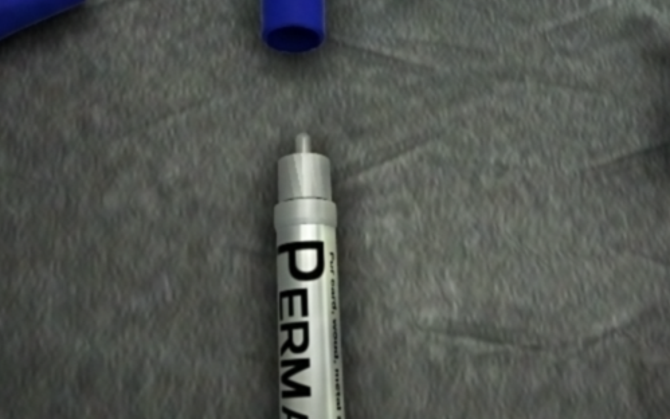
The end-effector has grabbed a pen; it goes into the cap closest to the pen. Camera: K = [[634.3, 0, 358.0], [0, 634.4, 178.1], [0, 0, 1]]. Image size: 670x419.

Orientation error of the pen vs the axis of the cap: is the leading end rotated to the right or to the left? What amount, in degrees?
1 degree left

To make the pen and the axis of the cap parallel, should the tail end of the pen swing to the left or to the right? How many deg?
1 degree left

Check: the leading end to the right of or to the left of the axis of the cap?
Right

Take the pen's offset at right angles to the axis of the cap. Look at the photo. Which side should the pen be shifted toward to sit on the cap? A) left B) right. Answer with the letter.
A

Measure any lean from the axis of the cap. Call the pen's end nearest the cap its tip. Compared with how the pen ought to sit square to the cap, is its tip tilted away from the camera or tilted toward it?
Away from the camera

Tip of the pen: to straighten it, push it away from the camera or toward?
Toward
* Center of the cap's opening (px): (293, 39)
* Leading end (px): (302, 133)
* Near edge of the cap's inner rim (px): (293, 26)
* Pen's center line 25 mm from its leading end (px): (306, 229)
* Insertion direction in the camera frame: [-0.04, -0.96, 0.26]
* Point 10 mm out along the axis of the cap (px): (294, 74)
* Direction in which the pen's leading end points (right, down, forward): [-0.06, -0.95, 0.31]
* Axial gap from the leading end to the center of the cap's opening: 2.6 cm
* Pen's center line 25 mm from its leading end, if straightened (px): (304, 230)
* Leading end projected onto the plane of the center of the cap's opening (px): (301, 39)
